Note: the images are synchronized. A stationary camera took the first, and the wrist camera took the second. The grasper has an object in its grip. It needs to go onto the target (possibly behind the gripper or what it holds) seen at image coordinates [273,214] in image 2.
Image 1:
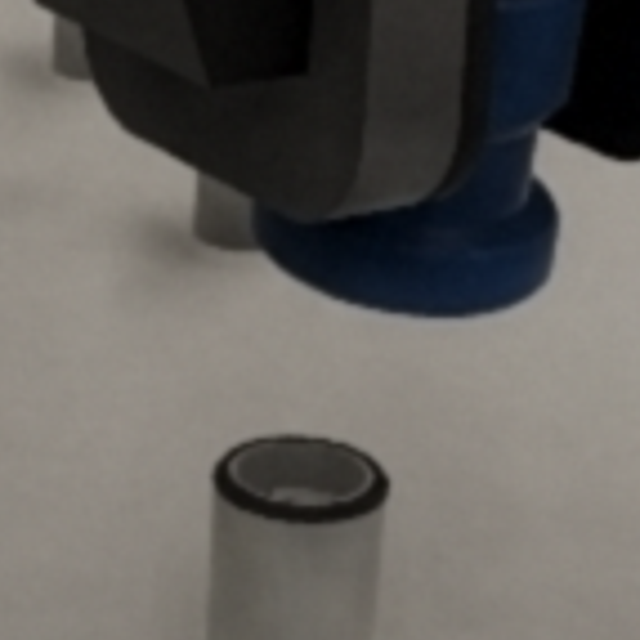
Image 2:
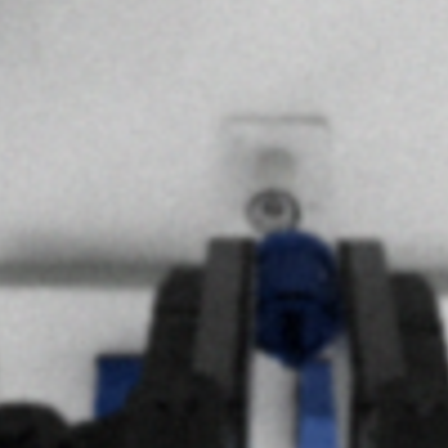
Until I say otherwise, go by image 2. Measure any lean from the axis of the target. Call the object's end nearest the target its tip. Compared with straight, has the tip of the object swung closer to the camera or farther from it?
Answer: closer

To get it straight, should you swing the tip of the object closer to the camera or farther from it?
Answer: farther

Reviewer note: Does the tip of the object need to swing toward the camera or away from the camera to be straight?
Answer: The tip needs to swing 6° away from the camera.

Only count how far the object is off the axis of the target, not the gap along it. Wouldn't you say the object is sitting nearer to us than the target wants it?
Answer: No

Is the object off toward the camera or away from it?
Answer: away

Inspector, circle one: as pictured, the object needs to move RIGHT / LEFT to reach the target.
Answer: Left
